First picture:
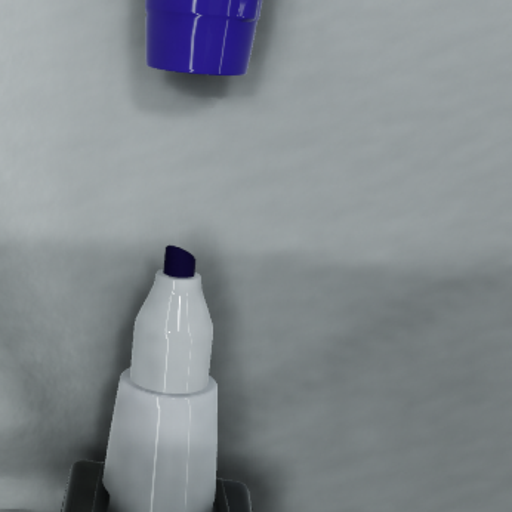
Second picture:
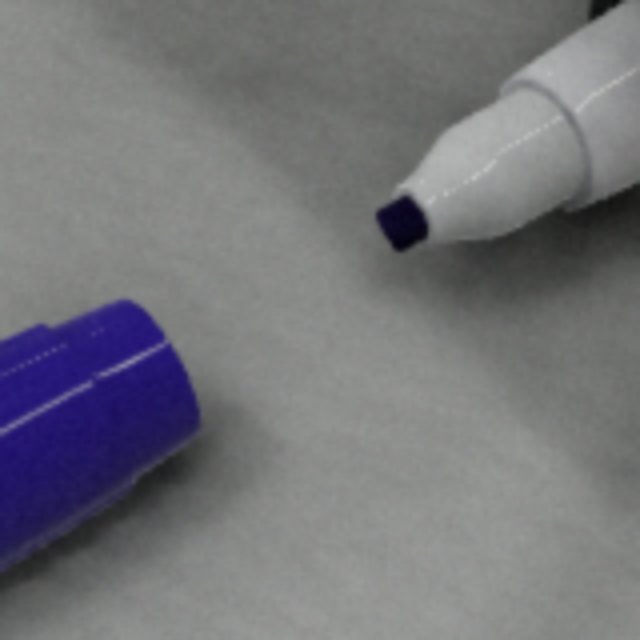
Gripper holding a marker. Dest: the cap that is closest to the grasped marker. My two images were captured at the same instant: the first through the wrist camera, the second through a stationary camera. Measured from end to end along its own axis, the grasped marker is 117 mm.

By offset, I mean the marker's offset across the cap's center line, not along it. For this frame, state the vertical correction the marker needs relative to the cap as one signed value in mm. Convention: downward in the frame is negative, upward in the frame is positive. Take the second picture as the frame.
-1 mm
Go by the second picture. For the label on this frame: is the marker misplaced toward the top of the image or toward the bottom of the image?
Top
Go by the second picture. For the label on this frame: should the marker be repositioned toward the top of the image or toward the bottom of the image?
Bottom
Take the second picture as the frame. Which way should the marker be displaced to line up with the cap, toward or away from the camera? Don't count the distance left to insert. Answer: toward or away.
away
